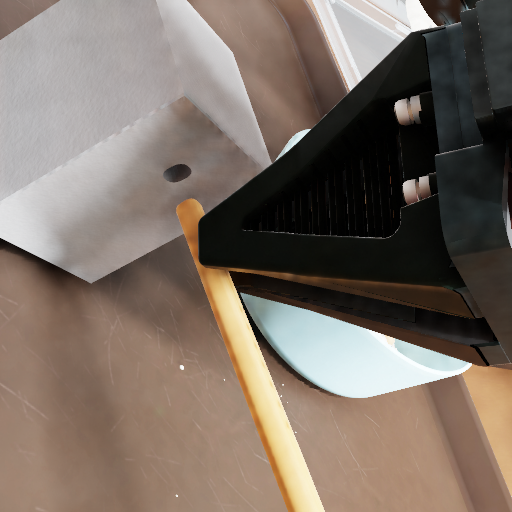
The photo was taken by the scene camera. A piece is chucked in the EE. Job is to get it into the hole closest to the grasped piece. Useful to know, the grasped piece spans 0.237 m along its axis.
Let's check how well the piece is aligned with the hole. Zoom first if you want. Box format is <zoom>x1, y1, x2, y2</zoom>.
<zoom>120, 130, 240, 250</zoom>
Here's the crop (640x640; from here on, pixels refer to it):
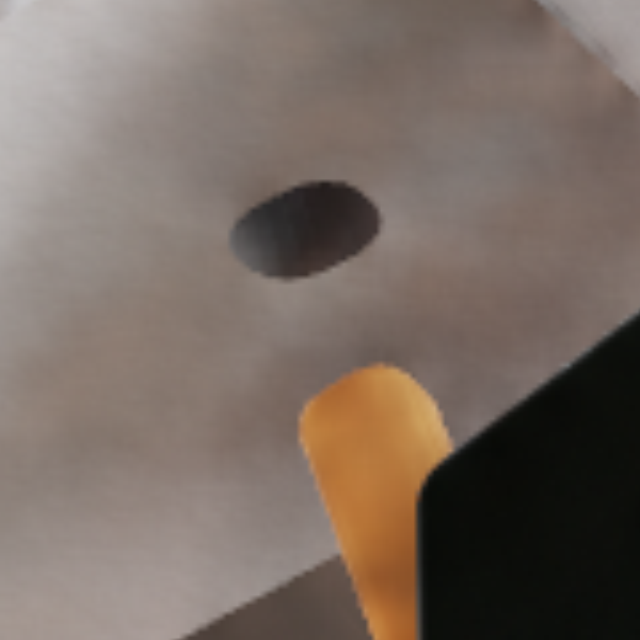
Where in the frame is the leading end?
(361, 404)
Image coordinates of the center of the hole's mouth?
(305, 231)
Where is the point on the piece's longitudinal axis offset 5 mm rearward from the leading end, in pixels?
(388, 473)
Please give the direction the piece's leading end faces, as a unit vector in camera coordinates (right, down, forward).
[-0.33, -0.77, 0.55]
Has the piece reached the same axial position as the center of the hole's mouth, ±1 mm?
no
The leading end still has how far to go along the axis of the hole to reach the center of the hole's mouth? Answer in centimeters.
1.20 cm
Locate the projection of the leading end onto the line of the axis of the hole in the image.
(354, 406)
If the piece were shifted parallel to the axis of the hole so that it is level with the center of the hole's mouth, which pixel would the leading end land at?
(311, 228)
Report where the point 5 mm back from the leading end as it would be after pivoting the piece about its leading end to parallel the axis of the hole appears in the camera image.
(382, 479)
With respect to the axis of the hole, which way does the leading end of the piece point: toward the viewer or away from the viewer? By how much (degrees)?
away, 5.2 degrees
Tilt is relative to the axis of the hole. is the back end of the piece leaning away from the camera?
no
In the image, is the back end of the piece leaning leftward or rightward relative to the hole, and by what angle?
Rightward, 4.2°
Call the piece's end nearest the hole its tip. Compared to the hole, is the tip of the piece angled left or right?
Left.
